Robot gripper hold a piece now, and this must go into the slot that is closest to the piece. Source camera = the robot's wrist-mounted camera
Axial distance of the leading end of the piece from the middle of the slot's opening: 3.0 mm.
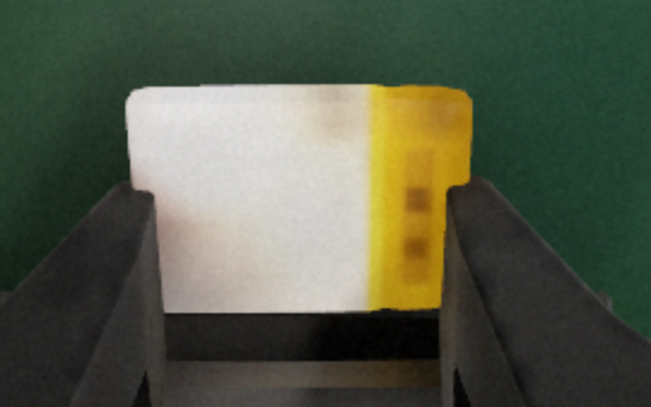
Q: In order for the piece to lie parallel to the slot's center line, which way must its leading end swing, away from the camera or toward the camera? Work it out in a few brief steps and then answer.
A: If it were straight, the piece would be seen about 51° from end-on
It's seen about 41° from end-on
Its back end leans 51 - 41 = 10° toward the camera, so its leading end points away from the camera
Final answer: toward
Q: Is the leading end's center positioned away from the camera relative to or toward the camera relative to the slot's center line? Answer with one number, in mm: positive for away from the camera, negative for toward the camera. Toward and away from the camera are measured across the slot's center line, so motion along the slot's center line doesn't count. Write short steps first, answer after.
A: Leading end at (302, 304), slot at (296, 338)
Gap along the axis ≈ 3.0 mm
Pushed straight in, it lands at (302, 336)
Its miss has a component of 2.1 px away from the camera
Scale that way ≈ 8.48 px/mm
Offset = 2.1 / 8.48 = 0.2 mm
Final answer: 0.2
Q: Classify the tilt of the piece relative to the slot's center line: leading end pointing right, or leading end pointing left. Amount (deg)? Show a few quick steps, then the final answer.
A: Leading end at (302, 304)
20 mm back along its center line: (299, 113)
If it were straight, that would be at (304, 80)
The difference has a component of 5.2 px left
At about 14.37 px/mm, that's 5.2 / 14.37 = 0.4 mm
Its back end leans asin(0.4 / 20) = 1° that way, so its leading end points right
Final answer: 1° right
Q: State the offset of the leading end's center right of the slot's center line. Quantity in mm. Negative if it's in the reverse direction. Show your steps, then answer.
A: Leading end at (302, 304), slot at (296, 338)
Gap along the axis ≈ 3.0 mm
Pushed straight in, it lands at (302, 336)
Its miss has a component of 5.9 px right
Scale that way ≈ 13.24 px/mm
Offset = 5.9 / 13.24 = 0.4 mm
Final answer: 0.4
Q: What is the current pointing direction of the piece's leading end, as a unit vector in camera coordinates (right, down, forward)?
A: [0.01, 0.75, 0.67]
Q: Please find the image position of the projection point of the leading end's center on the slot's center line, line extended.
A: (296, 306)
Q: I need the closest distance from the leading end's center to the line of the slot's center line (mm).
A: 0.5
